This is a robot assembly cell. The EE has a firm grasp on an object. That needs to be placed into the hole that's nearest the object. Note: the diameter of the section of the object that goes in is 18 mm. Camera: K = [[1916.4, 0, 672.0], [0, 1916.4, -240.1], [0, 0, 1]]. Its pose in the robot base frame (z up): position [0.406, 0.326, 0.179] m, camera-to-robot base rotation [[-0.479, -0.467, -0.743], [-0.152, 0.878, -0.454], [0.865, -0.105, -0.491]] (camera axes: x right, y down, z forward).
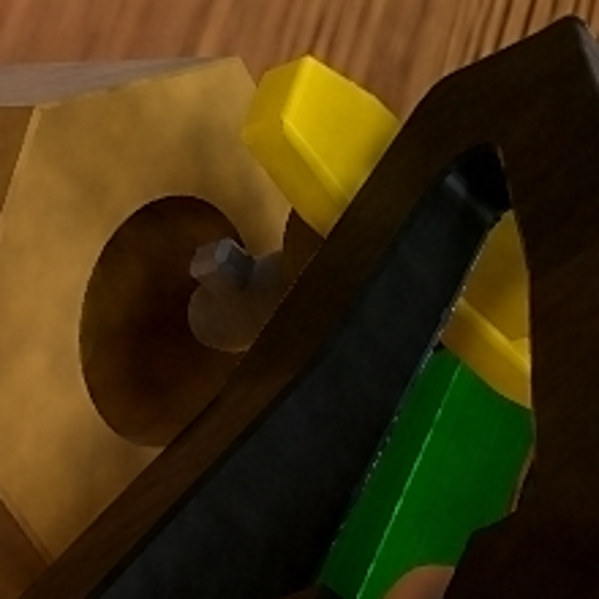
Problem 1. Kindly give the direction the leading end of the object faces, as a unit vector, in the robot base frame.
[-0.10, 0.23, -0.97]

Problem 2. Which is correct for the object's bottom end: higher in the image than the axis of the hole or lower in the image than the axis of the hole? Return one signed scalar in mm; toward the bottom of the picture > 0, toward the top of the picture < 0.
-0.4

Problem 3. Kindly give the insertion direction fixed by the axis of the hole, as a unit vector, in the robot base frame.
[0.00, 0.00, -1.00]

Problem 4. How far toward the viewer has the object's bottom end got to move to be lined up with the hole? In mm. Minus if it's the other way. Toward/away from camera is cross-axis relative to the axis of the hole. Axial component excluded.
+1.5

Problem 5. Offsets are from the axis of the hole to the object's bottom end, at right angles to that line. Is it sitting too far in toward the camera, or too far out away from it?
Too far out away from it

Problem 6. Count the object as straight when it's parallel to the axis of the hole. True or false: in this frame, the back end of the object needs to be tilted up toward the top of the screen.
False

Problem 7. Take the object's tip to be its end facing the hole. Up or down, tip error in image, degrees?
Down 14.2°

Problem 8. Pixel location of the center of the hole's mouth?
(172, 319)

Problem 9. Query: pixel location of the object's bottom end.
(208, 316)

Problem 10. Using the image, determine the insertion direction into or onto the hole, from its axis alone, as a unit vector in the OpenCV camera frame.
[-0.86, 0.10, 0.49]

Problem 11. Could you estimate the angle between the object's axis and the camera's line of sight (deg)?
45.9°

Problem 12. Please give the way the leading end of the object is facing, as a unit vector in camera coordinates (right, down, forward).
[-0.83, 0.35, 0.44]

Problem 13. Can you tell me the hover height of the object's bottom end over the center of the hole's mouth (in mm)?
3.2 mm

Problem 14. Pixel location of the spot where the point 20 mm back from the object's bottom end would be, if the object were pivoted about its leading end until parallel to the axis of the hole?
(371, 324)

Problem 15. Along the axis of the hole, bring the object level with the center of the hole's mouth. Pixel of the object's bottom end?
(183, 315)
